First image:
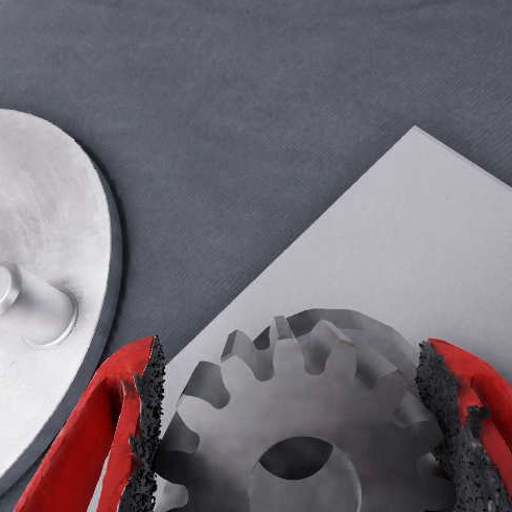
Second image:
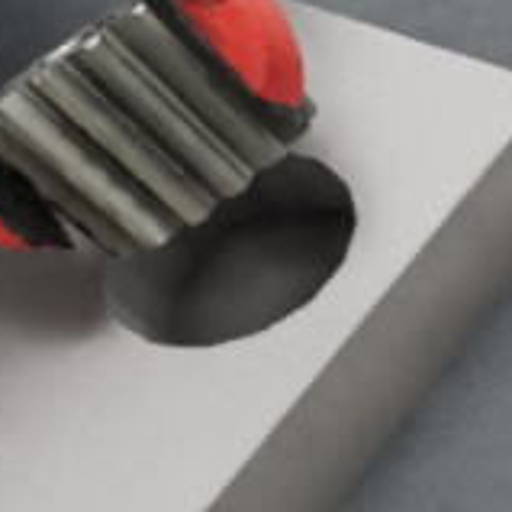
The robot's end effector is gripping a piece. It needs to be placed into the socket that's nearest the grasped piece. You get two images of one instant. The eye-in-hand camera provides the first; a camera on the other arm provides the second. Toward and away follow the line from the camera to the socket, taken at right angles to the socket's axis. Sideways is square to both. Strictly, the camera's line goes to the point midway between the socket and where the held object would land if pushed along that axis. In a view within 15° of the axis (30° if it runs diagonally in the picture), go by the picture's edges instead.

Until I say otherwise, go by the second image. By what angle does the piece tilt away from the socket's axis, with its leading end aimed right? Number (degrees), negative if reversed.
+4

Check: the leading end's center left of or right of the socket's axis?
Right

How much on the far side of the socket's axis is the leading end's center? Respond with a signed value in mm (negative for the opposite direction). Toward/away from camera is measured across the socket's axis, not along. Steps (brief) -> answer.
Leading end at (218,180), socket at (230,244)
Gap along the axis ≈ 10.1 mm
Pushed straight in, it lands at (255,220)
Its miss has a component of 6.2 px away from the camera
Scale that way ≈ 4.0 px/mm
Offset = 6.2 / 4.0 = 1.6 mm
=> +1.6

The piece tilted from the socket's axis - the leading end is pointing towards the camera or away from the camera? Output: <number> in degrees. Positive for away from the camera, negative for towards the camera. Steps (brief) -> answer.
If it were straight, the piece would be seen about 55° from end-on
It's seen about 81° from end-on
Its back end leans 81 - 55 = 26° away from the camera, so its leading end points towards the camera
=> -26

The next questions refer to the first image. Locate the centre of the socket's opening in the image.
(327,420)

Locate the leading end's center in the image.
(292,435)

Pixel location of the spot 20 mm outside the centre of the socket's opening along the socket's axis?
(309,403)

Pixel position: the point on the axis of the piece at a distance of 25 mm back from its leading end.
(303,492)

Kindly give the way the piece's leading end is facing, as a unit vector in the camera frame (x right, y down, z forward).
[0.01, 0.13, 0.99]

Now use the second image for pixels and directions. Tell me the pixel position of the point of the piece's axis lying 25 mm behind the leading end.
(78,47)

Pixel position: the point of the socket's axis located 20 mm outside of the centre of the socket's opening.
(149,162)

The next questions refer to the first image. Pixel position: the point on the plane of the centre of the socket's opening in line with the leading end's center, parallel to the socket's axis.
(302,441)

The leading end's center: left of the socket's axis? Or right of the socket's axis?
Left

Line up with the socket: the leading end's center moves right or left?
Right
